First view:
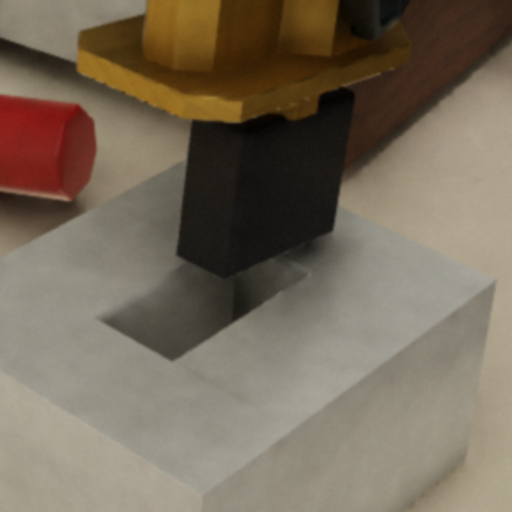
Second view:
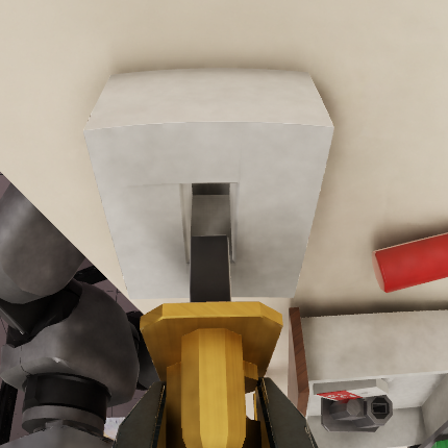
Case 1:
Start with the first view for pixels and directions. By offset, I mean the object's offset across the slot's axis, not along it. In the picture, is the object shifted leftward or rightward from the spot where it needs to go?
It's shifted rightward.
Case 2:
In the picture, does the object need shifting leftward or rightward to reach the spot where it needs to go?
It needs shifting leftward.
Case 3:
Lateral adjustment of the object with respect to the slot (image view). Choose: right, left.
Left
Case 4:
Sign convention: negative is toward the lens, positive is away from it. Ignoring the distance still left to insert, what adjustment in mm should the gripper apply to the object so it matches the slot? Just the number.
-8
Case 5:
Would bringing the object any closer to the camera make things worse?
No
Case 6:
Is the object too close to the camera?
No.
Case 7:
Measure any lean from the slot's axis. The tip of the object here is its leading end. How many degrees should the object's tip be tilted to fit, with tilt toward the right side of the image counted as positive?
4°
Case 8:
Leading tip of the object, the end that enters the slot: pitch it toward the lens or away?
Away
